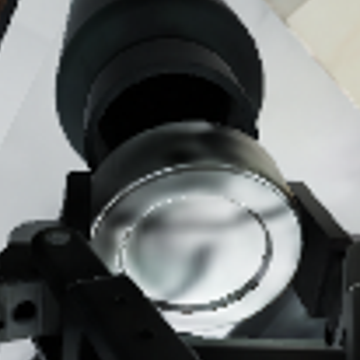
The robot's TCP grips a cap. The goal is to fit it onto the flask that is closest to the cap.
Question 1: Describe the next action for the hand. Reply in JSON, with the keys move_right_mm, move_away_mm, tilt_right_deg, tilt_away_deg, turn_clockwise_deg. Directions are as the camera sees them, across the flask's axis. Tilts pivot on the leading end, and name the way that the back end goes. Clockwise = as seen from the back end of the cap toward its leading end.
{"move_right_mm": 0.4, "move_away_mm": -17.9, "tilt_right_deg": 0, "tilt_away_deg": -4, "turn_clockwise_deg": 0}
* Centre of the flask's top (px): (170, 146)
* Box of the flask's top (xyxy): [84, 62, 259, 218]
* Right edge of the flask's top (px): (258, 125)
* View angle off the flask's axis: 26.8°
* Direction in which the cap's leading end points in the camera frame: [0.01, -0.54, 0.84]
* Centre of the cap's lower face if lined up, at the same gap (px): (172, 154)
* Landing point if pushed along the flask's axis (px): (181, 199)
